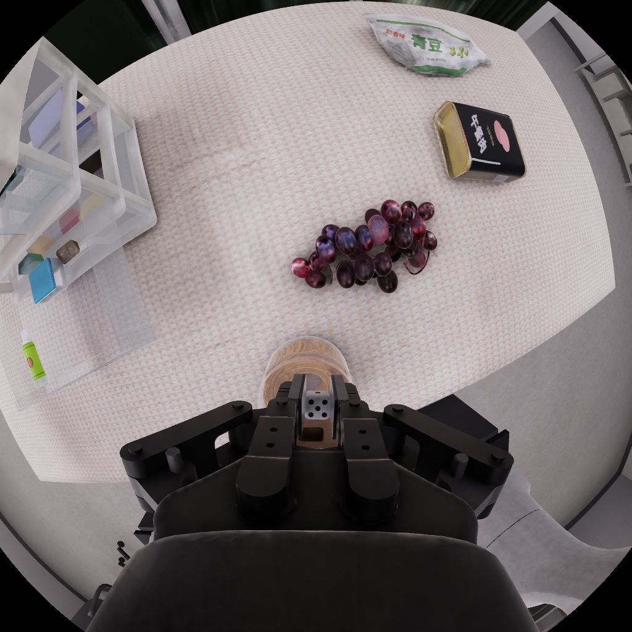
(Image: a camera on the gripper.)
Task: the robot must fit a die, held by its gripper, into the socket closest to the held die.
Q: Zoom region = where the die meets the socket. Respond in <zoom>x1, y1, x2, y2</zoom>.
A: <zoom>270, 370, 370, 470</zoom>
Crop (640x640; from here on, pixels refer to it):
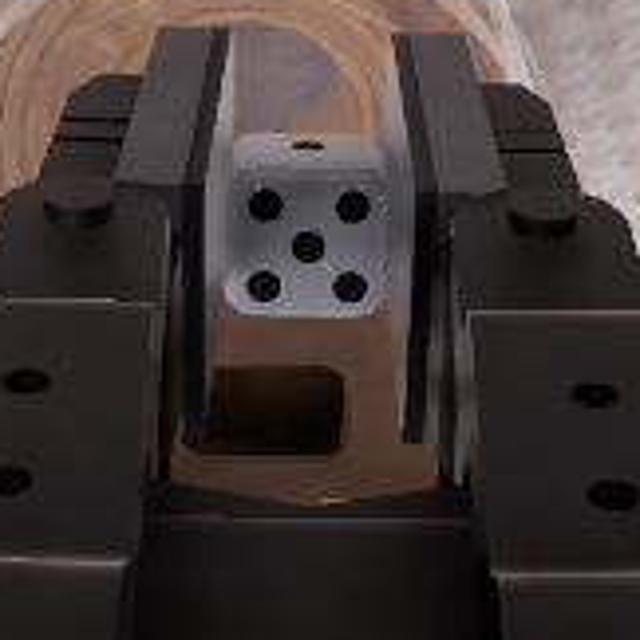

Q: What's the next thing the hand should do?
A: Swing the die's tail end 10° closer to the camera, pivoting on its leading end. Twist it 2° counterclockwise, as seen from its tail end. Move the die 3.5 mm left and 4.4 mm closer to the camera. Then slide it straight in.

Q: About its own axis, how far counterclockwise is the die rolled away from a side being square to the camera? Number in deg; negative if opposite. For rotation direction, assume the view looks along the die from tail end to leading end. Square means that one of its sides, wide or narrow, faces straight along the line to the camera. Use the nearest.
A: 2

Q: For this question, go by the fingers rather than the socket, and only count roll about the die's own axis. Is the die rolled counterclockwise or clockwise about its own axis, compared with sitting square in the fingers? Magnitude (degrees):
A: 2° counterclockwise

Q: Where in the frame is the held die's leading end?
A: [303, 297]

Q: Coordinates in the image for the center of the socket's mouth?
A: [264, 408]

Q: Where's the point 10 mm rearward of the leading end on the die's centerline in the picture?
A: [305, 199]

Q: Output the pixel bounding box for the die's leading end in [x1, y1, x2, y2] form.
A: [226, 272, 385, 324]

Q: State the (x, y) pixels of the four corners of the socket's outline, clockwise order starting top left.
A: [180, 366], [341, 364], [356, 452], [180, 455]

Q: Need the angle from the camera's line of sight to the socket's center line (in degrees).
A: 57

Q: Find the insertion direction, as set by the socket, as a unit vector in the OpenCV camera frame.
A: [-0.02, 0.99, 0.14]

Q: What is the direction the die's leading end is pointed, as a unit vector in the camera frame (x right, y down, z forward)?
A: [-0.02, 1.00, -0.03]

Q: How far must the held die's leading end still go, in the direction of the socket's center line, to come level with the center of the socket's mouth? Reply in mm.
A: 10.2 mm

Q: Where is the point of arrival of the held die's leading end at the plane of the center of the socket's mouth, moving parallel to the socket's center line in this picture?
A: [301, 385]
